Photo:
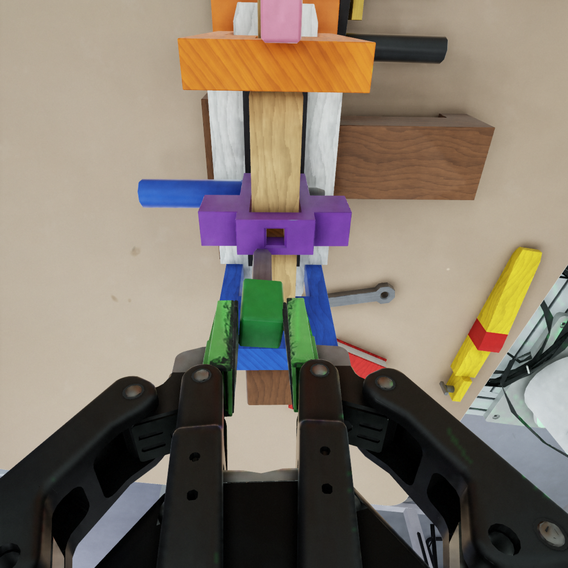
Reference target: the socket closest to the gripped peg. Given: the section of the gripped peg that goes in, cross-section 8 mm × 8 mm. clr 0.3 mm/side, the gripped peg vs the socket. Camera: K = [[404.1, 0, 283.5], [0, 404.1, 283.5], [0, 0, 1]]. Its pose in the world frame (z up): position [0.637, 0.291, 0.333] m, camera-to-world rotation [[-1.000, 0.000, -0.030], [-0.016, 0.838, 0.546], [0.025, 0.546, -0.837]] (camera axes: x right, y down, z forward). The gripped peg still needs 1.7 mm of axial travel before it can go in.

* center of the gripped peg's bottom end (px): [261, 253]
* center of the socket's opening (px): [275, 237]
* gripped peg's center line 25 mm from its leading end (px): [261, 287]
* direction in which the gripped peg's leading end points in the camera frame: [-0.04, -0.64, 0.77]
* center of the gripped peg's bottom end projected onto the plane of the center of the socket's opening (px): [261, 251]
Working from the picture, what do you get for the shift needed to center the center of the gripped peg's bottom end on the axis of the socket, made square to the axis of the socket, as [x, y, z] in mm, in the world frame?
[-6.3, -7.0, 0.0]
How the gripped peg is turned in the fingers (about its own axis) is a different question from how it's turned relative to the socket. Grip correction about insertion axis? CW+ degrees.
-6°
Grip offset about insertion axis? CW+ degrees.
+6°
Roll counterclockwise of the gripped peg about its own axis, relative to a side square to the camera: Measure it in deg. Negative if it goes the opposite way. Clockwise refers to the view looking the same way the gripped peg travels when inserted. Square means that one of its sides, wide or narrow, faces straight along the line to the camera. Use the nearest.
-5
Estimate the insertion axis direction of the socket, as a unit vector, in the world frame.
[0.00, 0.00, -1.00]
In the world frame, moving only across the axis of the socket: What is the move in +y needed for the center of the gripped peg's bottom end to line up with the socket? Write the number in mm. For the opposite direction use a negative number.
-7.0
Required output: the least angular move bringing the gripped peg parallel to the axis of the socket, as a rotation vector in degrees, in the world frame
[7, 1, 0]
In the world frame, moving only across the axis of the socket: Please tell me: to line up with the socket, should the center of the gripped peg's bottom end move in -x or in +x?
-x
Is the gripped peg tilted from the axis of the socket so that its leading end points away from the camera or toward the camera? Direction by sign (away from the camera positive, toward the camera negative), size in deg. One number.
-7
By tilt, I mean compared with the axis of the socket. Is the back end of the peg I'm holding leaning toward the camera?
No.
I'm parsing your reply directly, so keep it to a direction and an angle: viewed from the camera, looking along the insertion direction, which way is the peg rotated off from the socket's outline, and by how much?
clockwise 7°
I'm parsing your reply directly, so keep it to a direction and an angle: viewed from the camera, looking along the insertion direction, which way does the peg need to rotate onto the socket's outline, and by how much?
counterclockwise 7°
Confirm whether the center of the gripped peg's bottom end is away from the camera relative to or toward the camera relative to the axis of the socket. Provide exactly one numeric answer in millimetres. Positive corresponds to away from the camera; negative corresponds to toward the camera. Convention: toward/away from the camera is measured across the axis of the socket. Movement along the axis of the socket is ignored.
7.1
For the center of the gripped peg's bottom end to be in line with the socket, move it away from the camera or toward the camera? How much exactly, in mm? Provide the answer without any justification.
7.1 mm toward
